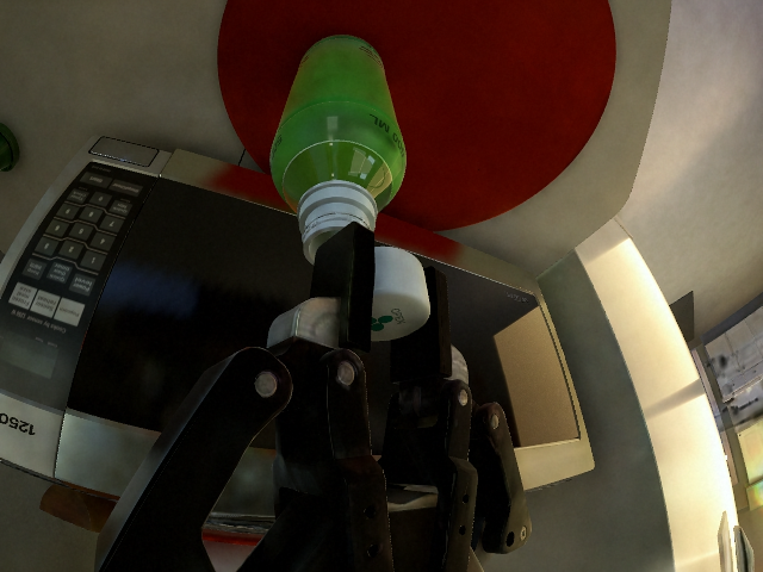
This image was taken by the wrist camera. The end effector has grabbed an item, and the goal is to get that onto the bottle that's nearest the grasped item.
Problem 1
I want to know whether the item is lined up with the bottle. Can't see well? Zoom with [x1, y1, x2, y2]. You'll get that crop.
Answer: [250, 90, 510, 350]
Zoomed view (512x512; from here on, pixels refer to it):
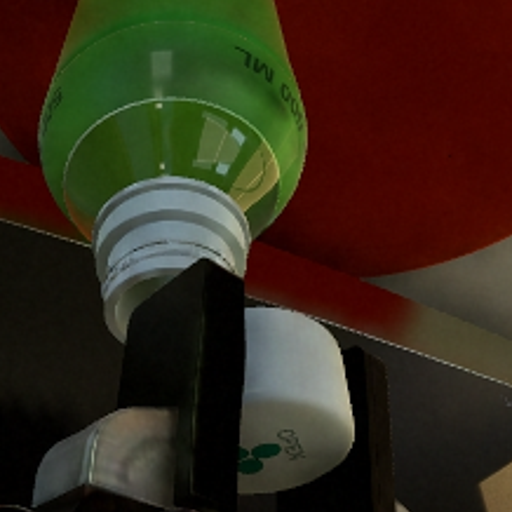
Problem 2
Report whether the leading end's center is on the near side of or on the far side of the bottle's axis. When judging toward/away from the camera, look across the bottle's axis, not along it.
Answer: near side
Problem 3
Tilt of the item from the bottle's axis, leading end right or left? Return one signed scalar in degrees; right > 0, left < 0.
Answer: 0
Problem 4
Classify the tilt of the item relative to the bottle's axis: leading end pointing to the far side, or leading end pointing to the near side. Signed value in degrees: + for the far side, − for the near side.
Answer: 0
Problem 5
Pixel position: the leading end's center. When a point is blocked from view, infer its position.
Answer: [252, 364]
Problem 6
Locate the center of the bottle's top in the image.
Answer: [170, 315]
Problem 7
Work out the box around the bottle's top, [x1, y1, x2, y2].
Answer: [103, 267, 237, 357]
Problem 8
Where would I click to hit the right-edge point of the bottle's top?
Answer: [237, 312]
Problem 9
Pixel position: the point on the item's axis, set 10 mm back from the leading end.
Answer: [257, 413]
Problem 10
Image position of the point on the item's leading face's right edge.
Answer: [339, 359]
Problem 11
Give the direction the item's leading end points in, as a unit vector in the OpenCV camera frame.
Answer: [-0.09, -0.80, 0.59]
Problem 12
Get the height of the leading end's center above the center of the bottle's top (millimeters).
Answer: 14.9 mm
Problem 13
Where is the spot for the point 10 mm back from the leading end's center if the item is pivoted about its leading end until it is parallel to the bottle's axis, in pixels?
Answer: [256, 413]
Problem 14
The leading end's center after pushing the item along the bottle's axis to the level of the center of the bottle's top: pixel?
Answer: [245, 300]
